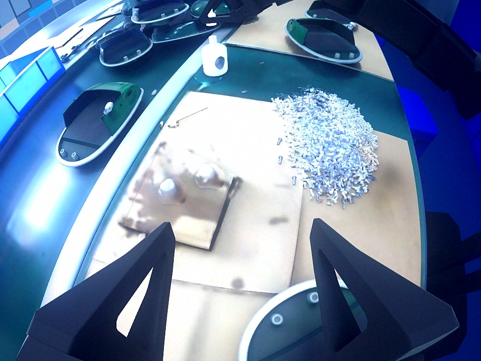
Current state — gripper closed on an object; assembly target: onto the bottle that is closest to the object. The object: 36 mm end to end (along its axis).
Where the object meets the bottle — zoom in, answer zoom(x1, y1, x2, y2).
zoom(170, 0, 270, 100)
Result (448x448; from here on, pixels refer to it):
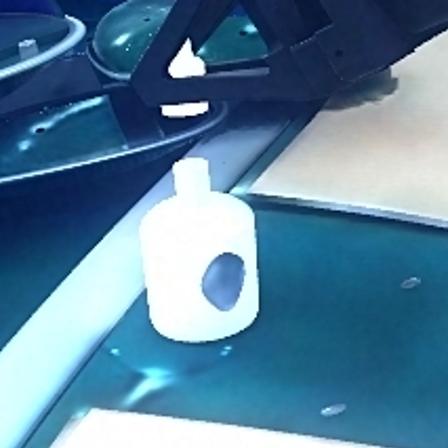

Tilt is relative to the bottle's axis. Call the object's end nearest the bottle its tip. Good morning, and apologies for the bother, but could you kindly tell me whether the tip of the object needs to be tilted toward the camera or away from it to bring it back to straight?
Away

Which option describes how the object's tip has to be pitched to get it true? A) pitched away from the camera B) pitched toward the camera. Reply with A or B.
A

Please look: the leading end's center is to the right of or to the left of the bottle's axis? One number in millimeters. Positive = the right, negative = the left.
0.3

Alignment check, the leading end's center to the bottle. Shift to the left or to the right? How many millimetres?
left, 0.3 mm

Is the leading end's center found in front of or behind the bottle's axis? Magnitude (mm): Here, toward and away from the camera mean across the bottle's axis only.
Hard to tell from this view: probably between 1.0 mm in front and 9.0 mm behind. A closer look or another angle would help.
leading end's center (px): (184, 110)
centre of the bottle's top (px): (190, 164)
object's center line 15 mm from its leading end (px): (181, 74)
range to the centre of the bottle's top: 42.1 cm
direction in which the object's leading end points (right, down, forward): [0.02, 0.59, 0.81]
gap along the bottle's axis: 22.4 mm
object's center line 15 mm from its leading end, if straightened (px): (180, 74)
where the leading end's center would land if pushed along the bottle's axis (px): (190, 161)
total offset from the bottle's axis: 2.4 mm
